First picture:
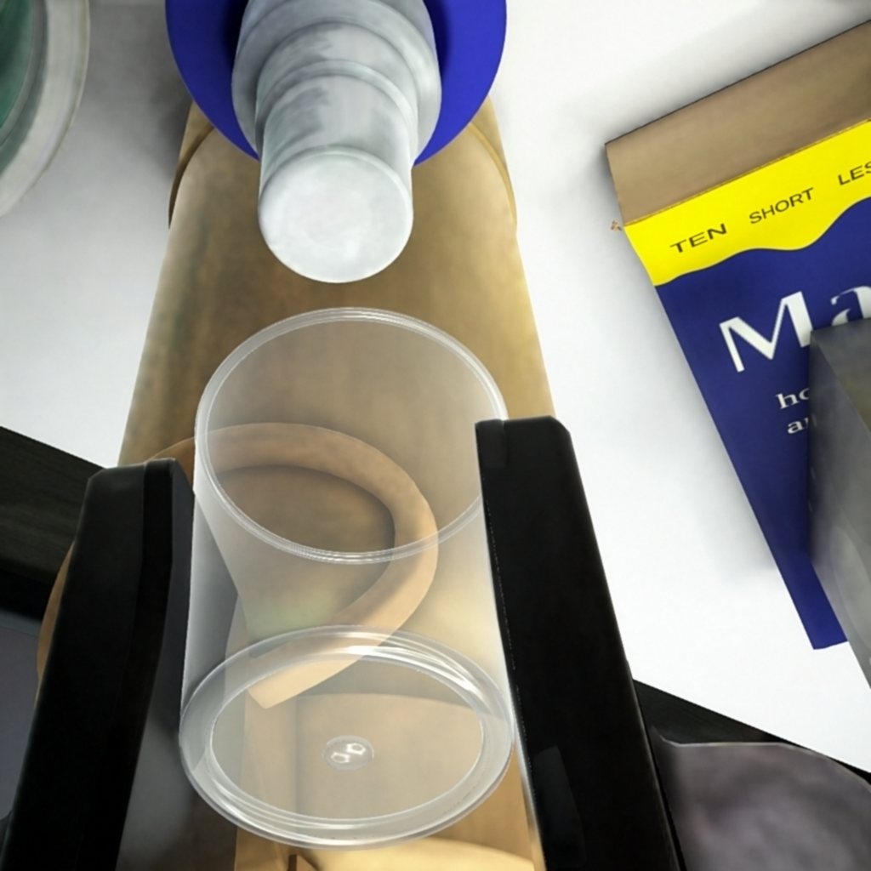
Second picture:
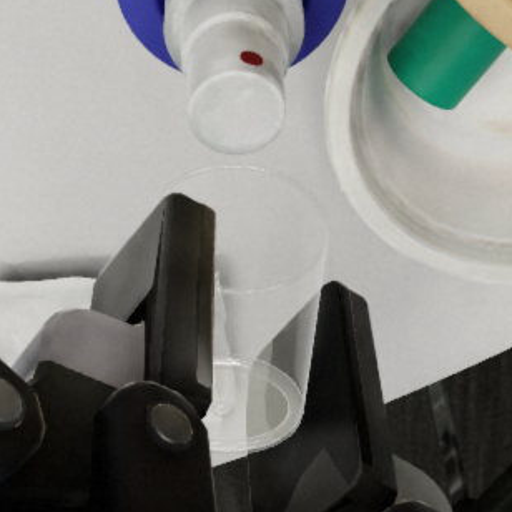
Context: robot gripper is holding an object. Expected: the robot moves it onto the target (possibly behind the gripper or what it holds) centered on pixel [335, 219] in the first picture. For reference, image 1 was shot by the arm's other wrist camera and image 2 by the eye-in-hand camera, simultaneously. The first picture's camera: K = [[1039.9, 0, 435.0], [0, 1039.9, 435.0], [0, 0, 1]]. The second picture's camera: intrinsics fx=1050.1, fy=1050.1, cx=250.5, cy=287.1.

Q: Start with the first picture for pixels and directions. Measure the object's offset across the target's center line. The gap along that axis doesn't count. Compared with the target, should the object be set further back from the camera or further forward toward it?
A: Further forward

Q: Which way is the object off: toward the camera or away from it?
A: Away from the camera, 1.1 mm.

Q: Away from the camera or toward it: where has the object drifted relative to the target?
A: Away from it

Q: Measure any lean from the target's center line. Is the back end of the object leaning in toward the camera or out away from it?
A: toward

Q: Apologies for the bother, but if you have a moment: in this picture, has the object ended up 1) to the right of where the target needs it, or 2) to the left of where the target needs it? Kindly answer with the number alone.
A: 1
